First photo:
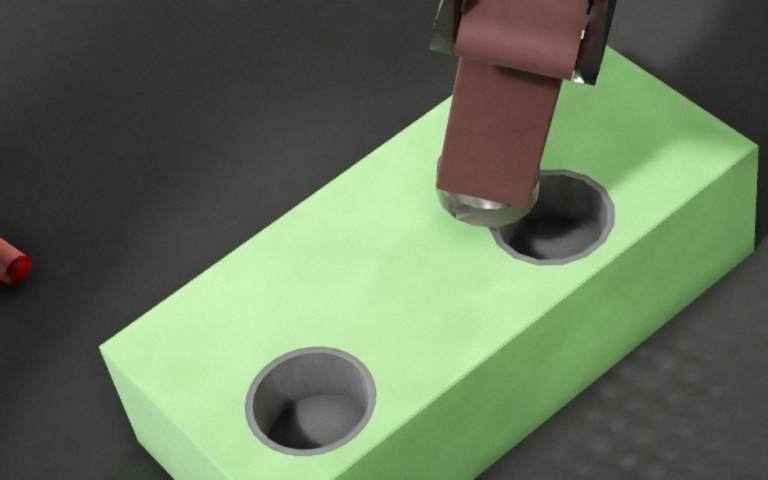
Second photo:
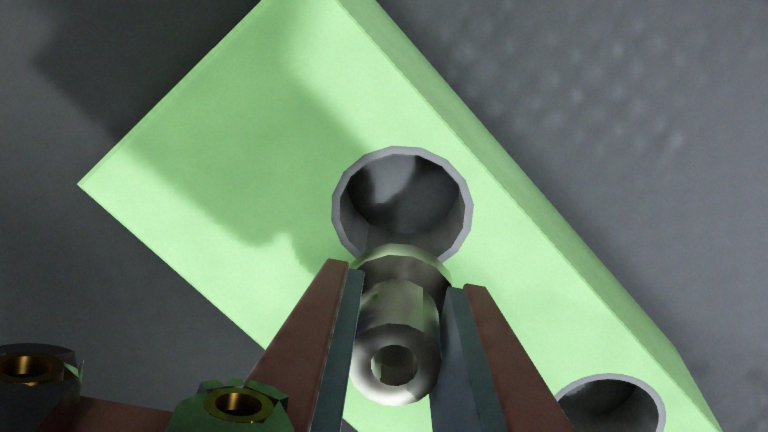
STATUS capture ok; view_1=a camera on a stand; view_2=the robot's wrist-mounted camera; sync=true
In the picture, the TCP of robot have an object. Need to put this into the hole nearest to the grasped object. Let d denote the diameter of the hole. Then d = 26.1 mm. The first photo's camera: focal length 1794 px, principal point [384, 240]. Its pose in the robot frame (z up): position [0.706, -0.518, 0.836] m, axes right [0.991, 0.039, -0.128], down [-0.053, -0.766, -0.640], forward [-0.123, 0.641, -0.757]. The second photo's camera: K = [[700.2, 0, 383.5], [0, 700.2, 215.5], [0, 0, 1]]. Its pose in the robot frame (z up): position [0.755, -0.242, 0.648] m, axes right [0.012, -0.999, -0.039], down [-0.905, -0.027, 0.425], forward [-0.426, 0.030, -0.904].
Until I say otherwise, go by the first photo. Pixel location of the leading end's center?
[487, 188]
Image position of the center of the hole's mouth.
[551, 216]
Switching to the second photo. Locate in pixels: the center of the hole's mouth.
[401, 212]
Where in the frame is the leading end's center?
[397, 298]
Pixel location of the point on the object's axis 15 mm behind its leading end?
[395, 332]
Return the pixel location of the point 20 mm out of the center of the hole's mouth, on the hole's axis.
[400, 258]
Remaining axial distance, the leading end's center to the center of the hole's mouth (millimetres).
10.8 mm
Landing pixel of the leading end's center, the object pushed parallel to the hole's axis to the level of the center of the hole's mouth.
[398, 271]
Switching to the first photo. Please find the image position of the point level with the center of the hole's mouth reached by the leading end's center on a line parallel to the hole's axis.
[491, 218]
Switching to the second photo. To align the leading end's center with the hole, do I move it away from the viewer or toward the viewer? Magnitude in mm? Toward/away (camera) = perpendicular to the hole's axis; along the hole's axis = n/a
14.3 mm toward
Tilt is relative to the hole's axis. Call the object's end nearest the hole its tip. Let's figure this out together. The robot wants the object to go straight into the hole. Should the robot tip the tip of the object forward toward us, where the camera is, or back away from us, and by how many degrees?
Forward toward us, 7 degrees.
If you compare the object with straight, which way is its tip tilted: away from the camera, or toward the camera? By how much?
Away from the camera, 7 degrees
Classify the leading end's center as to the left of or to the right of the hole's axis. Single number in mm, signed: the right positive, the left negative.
-0.2
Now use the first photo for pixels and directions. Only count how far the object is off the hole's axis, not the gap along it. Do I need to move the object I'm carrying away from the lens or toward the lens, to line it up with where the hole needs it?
I need to move it toward the lens.
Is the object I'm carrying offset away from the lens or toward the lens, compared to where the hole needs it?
It's offset away from the lens.
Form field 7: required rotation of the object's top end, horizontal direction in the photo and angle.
Left, 7°
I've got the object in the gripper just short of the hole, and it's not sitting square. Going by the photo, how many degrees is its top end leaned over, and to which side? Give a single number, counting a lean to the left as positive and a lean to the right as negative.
-7°
